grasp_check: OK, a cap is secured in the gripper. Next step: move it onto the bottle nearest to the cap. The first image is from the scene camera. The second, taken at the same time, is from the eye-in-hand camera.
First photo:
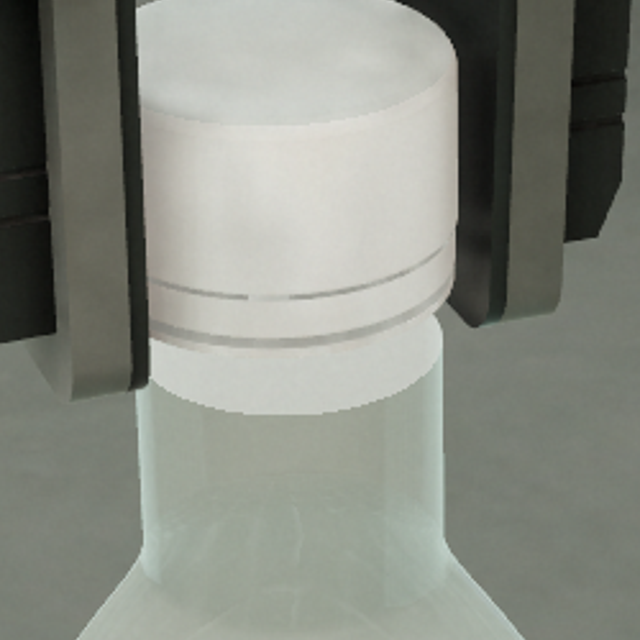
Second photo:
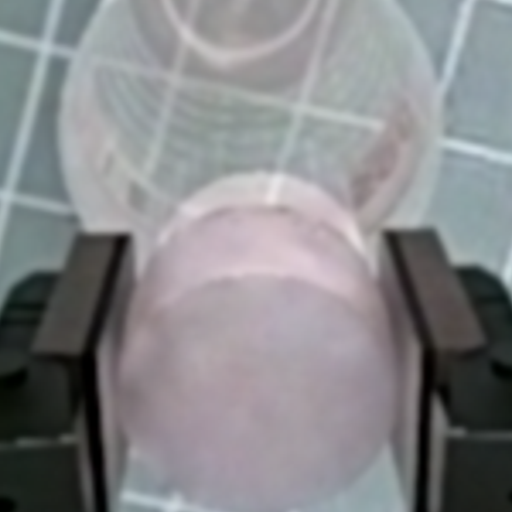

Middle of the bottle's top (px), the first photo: [288, 340]
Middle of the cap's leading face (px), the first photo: [273, 275]
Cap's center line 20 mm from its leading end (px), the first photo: [270, 58]
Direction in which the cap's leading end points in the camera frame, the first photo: [0.02, 0.89, 0.45]
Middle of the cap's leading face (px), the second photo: [257, 321]
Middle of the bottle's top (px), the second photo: [260, 272]
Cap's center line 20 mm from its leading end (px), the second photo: [258, 398]
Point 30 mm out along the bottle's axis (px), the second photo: [267, 384]
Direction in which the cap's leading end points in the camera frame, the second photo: [-0.03, -0.26, 0.96]
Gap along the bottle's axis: 4 mm
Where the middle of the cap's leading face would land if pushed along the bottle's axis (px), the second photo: [256, 308]
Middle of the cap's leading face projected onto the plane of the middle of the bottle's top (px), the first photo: [274, 313]
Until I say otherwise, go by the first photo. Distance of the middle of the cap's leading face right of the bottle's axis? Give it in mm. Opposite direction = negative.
-1
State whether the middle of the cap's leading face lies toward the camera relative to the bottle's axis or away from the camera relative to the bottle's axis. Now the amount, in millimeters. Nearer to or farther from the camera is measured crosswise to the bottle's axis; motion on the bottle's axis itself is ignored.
Away, 5 mm
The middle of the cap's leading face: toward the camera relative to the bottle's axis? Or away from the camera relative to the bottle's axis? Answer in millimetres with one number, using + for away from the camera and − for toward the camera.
5
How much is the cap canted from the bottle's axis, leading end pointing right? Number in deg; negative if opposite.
-1
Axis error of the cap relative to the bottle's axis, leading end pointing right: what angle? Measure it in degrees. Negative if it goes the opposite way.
-1
